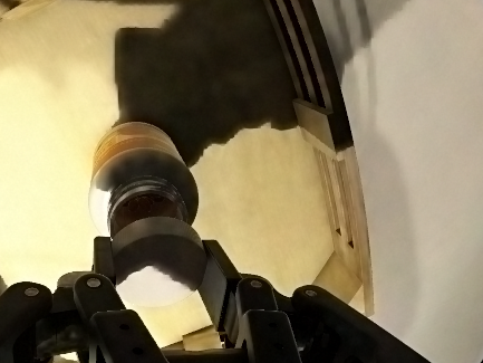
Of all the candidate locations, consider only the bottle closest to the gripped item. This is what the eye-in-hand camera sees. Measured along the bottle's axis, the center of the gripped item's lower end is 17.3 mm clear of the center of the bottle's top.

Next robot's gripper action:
Tilt the gripped item's tail end 11° toward the camera, pivoting on its leading end. Move the gripped item 5.3 mm toward the camera. Then guide it straight on.
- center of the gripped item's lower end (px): (155, 255)
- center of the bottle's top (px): (148, 226)
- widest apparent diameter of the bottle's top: 78 px
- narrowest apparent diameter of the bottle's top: 70 px
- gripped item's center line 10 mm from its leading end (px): (158, 272)
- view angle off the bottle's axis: 26°
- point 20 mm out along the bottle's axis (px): (153, 248)
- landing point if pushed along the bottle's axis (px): (151, 236)
